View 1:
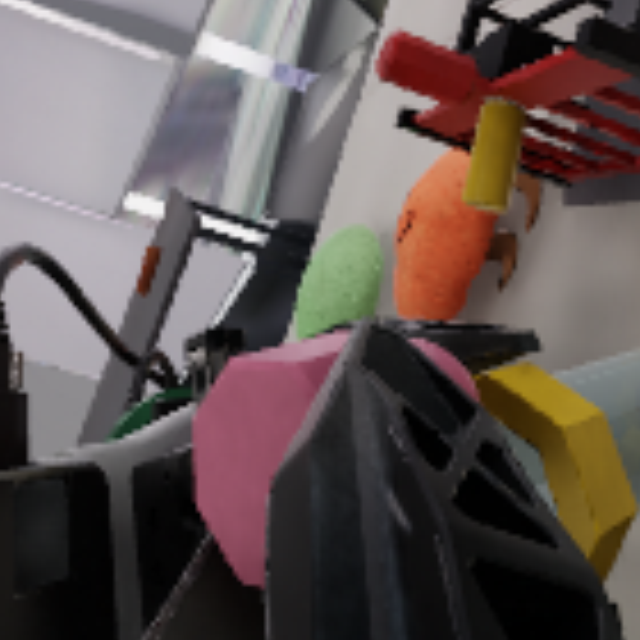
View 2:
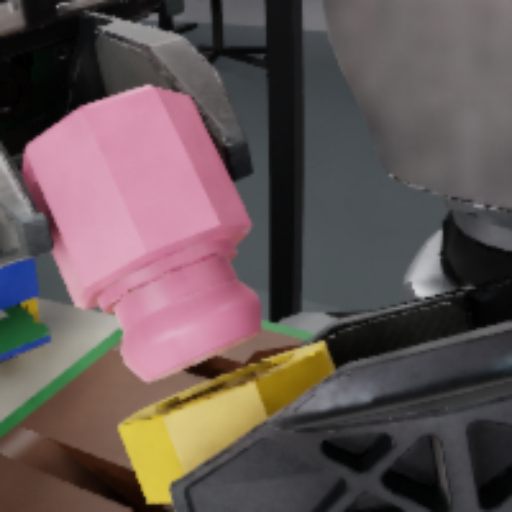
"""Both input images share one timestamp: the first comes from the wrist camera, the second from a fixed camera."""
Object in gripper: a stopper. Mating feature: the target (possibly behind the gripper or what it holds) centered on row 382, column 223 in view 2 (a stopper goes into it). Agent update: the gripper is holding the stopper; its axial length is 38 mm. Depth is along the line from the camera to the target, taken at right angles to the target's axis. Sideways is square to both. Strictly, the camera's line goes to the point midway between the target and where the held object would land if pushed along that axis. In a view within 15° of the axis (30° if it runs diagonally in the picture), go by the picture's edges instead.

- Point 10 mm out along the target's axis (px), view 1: (447,513)
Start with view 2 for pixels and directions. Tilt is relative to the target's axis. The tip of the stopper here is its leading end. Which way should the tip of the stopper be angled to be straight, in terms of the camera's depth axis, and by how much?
Away from the camera, 5°
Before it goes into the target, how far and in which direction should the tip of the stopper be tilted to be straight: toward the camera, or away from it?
5° away from the camera
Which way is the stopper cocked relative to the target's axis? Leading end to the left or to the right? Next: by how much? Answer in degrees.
3° right
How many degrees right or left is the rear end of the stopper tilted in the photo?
3° left.
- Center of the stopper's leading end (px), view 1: (430,404)
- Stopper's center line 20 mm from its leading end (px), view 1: (354,437)
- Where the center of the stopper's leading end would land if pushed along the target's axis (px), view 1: (450,399)
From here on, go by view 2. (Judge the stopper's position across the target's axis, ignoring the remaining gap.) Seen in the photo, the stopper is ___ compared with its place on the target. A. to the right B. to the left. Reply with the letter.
B
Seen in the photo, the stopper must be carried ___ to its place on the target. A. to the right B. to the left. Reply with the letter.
A
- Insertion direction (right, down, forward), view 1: [0.68, 0.10, 0.73]
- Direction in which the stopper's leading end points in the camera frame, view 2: [0.39, 0.91, -0.12]
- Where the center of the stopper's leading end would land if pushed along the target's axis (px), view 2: (217,392)
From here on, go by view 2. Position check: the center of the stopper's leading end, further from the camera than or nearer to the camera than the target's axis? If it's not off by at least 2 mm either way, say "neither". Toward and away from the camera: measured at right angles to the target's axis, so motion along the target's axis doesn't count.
Nearer
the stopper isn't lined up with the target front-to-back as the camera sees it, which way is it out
forward, toward the camera
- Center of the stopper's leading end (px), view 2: (204,357)
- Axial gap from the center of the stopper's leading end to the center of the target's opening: 5.5 mm
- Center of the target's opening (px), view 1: (484,496)
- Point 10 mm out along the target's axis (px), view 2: (201,325)
